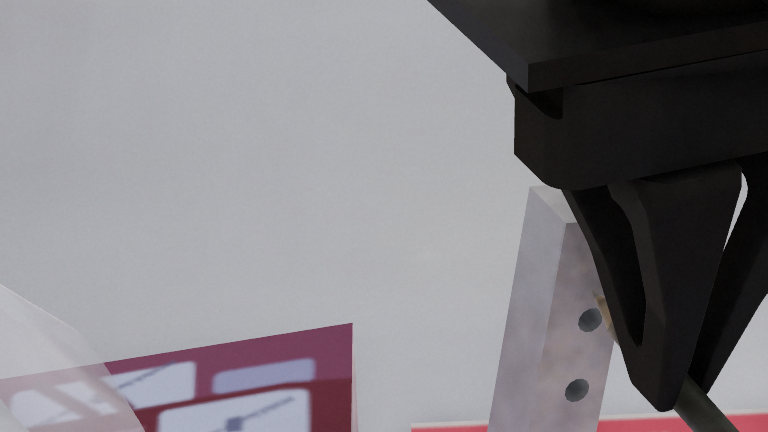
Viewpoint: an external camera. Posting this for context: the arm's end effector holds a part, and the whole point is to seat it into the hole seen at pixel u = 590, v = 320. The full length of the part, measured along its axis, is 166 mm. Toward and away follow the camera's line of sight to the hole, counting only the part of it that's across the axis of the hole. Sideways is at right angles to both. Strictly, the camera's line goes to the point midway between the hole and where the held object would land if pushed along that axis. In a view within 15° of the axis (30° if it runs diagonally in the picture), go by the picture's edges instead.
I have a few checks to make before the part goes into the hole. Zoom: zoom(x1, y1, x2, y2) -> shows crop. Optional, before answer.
zoom(500, 210, 670, 380)
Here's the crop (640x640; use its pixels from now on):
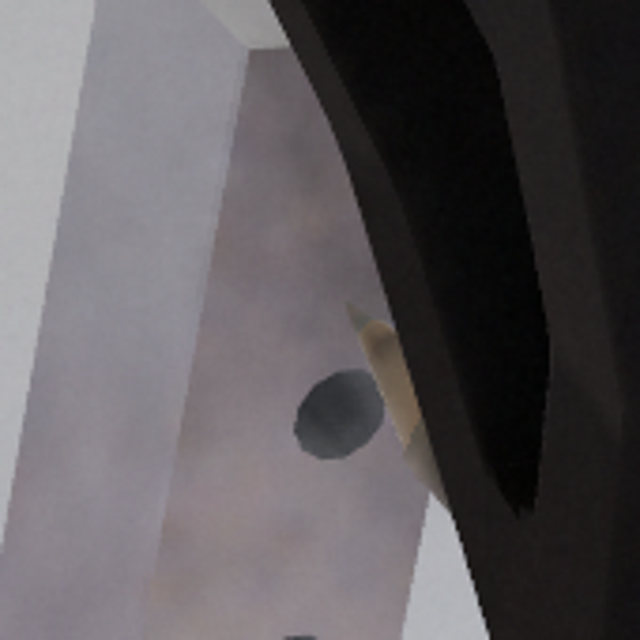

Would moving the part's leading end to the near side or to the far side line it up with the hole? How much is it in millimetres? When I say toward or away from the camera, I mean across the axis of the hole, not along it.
7.1 mm to the far side

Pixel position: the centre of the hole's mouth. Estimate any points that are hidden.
(340, 414)

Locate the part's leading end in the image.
(343, 300)

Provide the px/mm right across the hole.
16.0

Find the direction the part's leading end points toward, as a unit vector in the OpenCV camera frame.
[-0.38, -0.48, 0.79]

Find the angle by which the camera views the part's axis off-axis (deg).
43

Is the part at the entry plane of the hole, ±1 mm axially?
yes

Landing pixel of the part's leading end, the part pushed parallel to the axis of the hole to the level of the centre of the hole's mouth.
(340, 297)

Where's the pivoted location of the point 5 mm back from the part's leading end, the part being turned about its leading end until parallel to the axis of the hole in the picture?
(380, 339)
